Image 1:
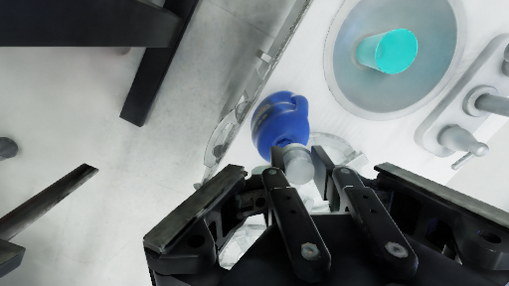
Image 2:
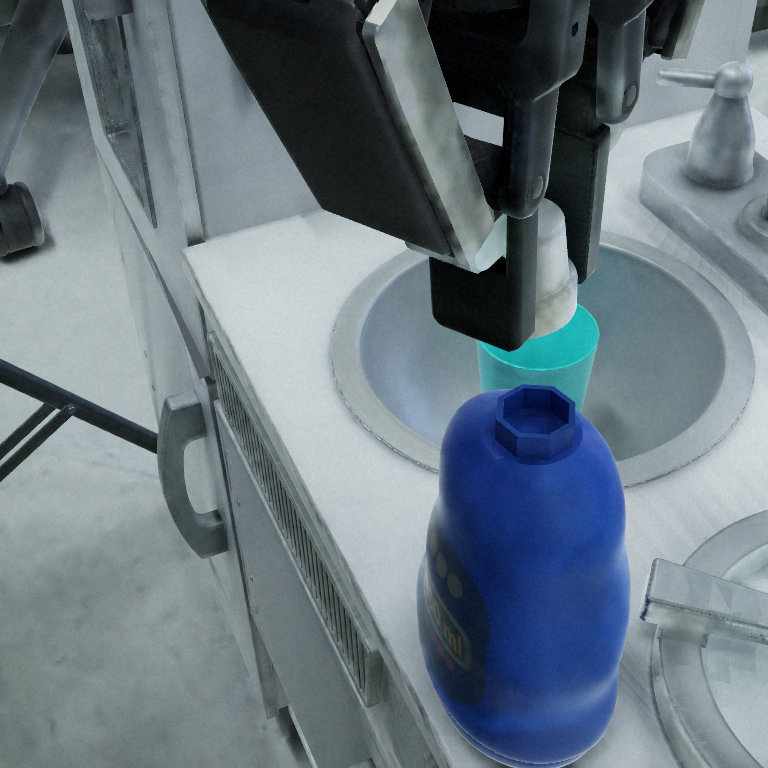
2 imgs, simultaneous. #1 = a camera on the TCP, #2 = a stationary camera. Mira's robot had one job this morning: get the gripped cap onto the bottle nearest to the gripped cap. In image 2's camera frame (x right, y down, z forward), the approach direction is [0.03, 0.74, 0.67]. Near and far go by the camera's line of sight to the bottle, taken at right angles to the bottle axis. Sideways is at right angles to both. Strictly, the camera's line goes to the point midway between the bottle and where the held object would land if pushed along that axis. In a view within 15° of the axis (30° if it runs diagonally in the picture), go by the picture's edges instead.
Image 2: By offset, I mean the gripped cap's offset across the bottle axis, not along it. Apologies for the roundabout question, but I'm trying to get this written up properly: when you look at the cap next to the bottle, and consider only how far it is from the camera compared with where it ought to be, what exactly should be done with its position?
Move it closer to the camera
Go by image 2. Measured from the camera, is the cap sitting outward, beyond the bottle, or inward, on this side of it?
Outward
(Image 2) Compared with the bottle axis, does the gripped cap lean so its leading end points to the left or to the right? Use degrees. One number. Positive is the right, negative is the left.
4
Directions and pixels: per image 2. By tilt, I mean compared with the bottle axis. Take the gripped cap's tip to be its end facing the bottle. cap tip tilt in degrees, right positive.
4
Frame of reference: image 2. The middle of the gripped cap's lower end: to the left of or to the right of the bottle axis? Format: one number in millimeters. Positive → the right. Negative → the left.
-5.1
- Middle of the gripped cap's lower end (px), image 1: [294, 158]
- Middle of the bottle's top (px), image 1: [286, 151]
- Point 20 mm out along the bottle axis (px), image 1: [290, 162]
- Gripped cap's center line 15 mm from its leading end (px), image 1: [298, 166]
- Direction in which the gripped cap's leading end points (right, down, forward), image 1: [0.00, -0.31, 0.95]
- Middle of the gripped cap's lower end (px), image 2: [520, 305]
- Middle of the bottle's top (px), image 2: [536, 410]
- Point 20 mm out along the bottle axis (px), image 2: [541, 345]
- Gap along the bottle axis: 27.6 mm
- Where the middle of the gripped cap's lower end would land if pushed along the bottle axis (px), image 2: [515, 397]
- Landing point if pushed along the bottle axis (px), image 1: [288, 144]
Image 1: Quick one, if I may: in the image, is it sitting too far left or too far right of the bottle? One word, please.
right
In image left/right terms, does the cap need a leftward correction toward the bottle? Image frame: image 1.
Yes
